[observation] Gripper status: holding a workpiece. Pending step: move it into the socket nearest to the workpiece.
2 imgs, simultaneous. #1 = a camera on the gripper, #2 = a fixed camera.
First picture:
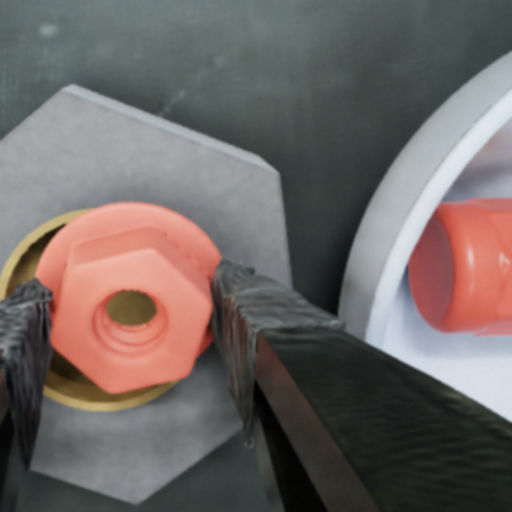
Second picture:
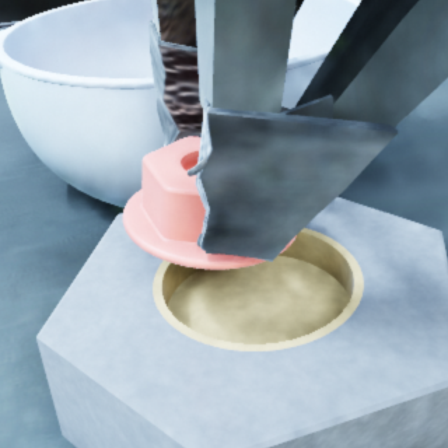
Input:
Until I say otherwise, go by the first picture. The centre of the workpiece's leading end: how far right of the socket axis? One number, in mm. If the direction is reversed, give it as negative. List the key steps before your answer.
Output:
Leading end at [131, 292], socket at [101, 313]
Gap along the axis ≈ 10.9 mm
Pushed straight in, it lands at [132, 275]
Its miss has a component of 26.7 px right
Scale that way ≈ 5.16 px/mm
Offset = 26.7 / 5.16 = 5.2 mm
=> 5.2
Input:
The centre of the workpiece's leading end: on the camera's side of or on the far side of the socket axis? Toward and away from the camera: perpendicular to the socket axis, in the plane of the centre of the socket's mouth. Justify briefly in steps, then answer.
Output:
The first picture: leading end at [131, 292], socket at [101, 313]
The second picture: leading end at [210, 221], socket at [256, 277]
Let g be the gap along the axis, d the offset away from the first picture's camera, and s the offset to the right in the first picture
s ≈ 5.2 mm
In the first picture it looks -4.3 mm out along the axis: 0.33 g + 0.94 d - 0.05 s = -4.3
In the second picture it looks 11.4 mm out along the axis: 0.8 g + 0.06 d + 0.6 s = 11.4
Solving: g = 11.0 mm, d = -8.1 mm
=> Camera's side
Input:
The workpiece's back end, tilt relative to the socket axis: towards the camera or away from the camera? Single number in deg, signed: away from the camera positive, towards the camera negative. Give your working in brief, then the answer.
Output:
If it were straight, the workpiece would be seen about 18° from end-on
It's seen about 25° from end-on
Its back end leans 25 - 18 = 7° away from the camera, so its leading end points towards the camera
=> 7
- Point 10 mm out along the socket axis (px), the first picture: [99, 331]
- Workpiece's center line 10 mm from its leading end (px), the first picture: [130, 317]
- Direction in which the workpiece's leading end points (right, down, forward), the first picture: [-0.01, -0.36, 0.93]
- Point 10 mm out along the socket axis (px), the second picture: [254, 235]
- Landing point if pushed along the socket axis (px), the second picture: [214, 266]
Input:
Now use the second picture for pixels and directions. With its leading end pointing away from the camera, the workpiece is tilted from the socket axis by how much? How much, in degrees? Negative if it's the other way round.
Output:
-1
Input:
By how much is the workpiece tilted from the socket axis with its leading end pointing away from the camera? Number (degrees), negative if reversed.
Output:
-1
